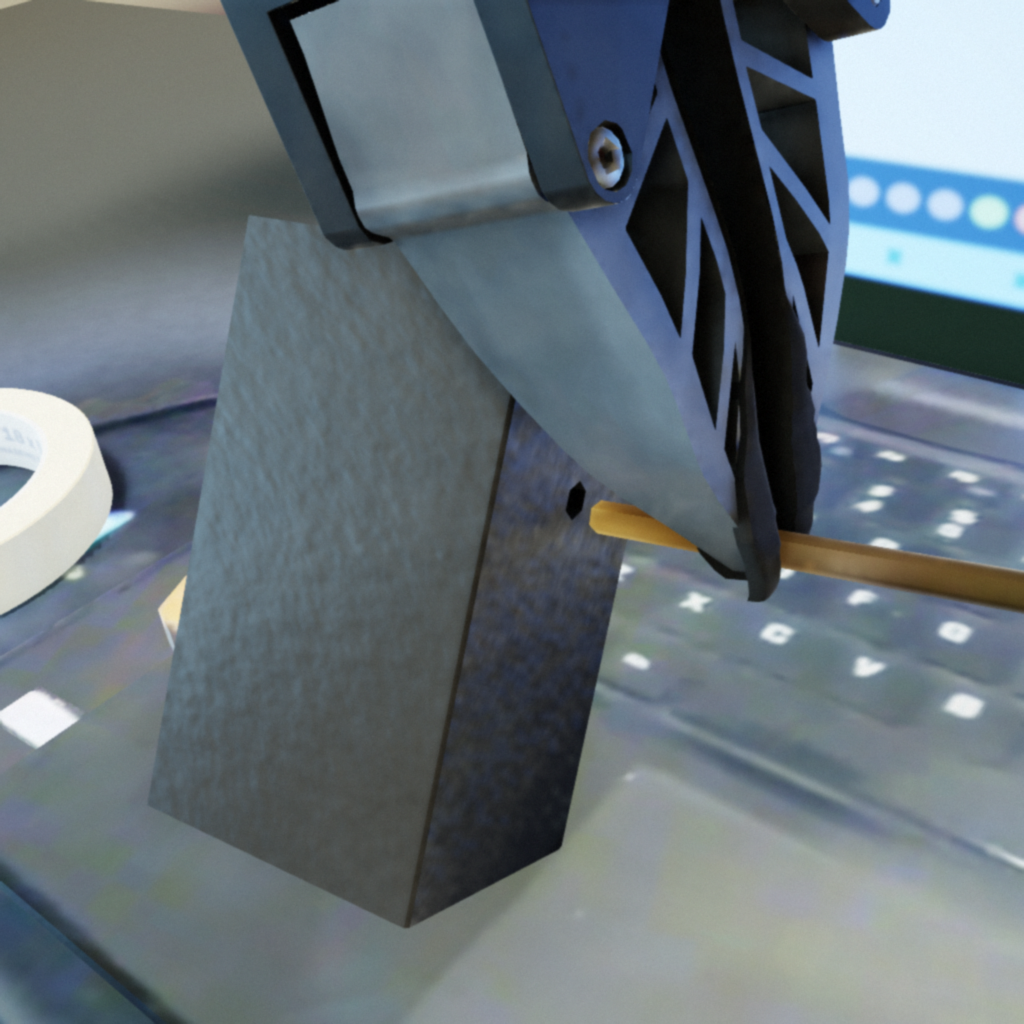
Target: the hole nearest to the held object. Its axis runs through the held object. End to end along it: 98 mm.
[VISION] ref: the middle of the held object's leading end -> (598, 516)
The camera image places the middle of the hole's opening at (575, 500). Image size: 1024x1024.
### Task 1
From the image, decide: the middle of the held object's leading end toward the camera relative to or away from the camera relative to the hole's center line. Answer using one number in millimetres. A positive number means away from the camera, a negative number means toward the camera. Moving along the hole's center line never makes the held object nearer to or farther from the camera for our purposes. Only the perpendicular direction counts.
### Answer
+1

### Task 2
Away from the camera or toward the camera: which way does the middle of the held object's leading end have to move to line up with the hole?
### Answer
Toward

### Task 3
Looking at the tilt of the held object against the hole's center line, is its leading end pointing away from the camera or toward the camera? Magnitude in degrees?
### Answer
Away, 11°

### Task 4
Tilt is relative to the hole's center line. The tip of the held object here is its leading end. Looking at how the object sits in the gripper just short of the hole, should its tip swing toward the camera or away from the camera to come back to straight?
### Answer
Its tip should swing 11° toward the camera.

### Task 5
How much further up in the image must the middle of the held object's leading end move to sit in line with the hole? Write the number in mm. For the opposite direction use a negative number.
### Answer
+1

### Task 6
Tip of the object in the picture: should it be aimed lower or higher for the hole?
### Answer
higher

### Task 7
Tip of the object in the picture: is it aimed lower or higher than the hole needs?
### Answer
lower
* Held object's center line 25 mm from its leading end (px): (752, 544)
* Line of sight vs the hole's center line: 64°
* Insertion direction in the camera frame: [-0.85, -0.23, 0.48]
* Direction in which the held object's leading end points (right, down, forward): [-0.76, -0.14, 0.64]
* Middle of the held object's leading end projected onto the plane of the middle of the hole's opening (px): (577, 511)
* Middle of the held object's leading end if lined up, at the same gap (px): (597, 506)
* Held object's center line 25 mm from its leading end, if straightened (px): (763, 559)
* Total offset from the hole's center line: 2 mm
